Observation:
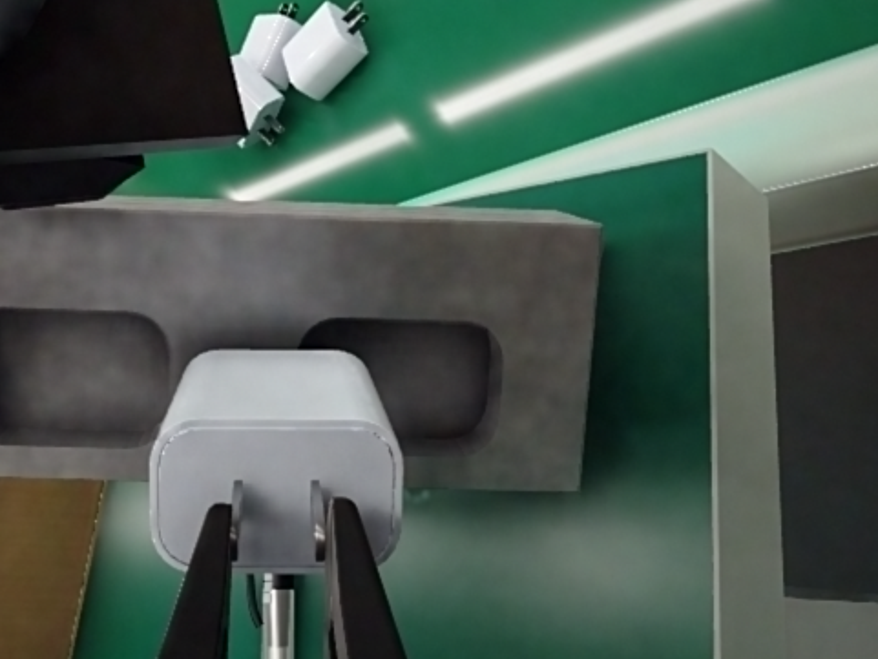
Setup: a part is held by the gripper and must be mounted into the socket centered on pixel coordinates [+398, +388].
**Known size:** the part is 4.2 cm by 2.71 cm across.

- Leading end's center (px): (276, 408)
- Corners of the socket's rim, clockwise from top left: (297, 316), (506, 322), (496, 458), (292, 453)
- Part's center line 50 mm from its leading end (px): (276, 520)
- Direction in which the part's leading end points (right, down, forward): [-0.02, -0.10, 1.00]
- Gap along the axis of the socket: 6 mm
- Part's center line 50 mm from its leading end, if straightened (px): (275, 529)
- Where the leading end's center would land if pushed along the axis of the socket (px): (276, 399)

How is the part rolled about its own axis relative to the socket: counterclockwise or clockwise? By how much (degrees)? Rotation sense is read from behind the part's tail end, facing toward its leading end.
Counterclockwise, 1°

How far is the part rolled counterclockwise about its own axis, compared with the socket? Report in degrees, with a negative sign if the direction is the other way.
+1

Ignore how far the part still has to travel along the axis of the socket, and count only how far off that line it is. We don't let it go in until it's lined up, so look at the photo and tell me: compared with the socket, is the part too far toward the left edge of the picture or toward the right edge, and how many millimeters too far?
Toward the left edge, 28 mm

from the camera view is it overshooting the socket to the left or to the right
to the left

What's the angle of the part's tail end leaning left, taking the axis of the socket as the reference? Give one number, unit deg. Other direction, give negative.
-1

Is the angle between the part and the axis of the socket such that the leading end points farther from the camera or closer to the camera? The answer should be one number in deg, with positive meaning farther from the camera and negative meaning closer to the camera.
+2
